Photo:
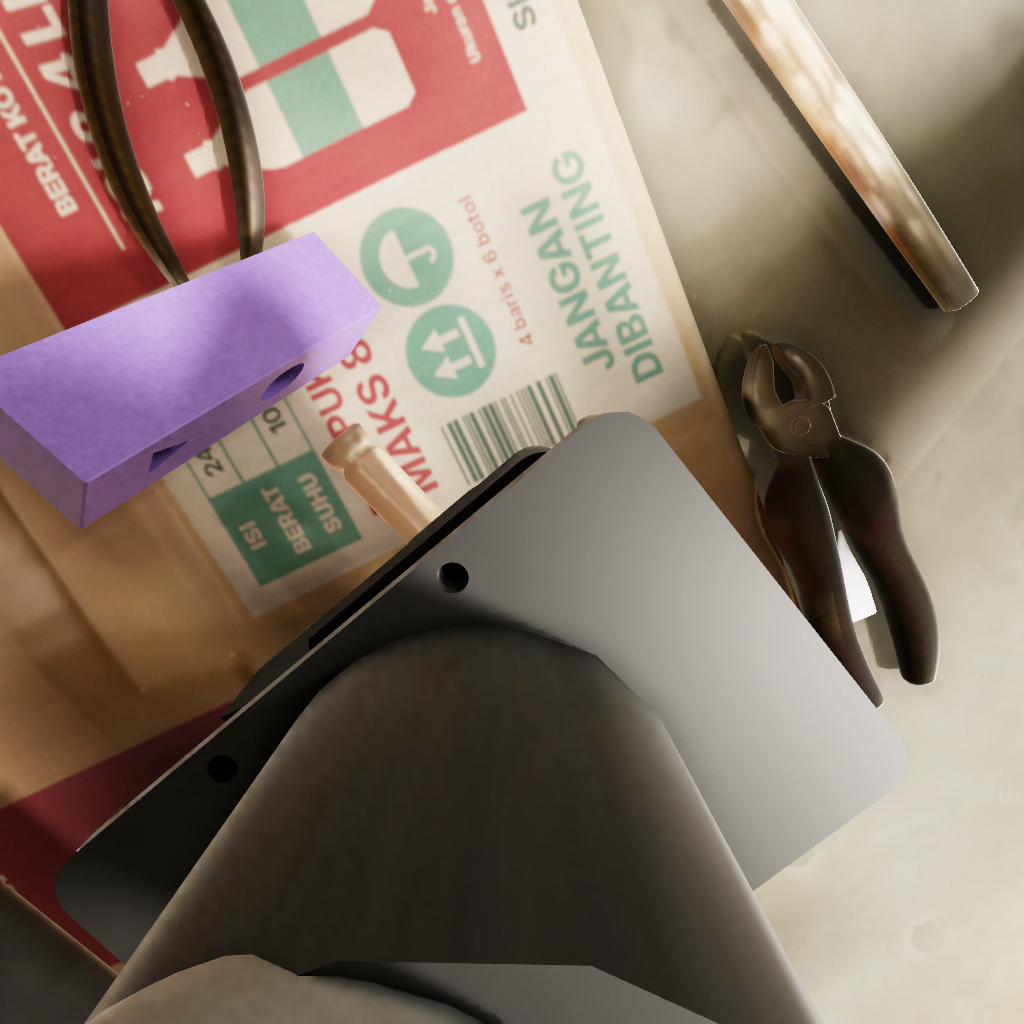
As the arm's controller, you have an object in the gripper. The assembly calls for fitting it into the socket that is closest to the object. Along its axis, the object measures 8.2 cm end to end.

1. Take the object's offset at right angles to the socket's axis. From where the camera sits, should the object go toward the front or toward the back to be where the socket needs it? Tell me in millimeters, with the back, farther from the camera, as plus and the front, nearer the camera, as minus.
-2.8 mm
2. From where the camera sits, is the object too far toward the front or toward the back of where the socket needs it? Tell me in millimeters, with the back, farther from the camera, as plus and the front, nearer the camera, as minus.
+2.8 mm
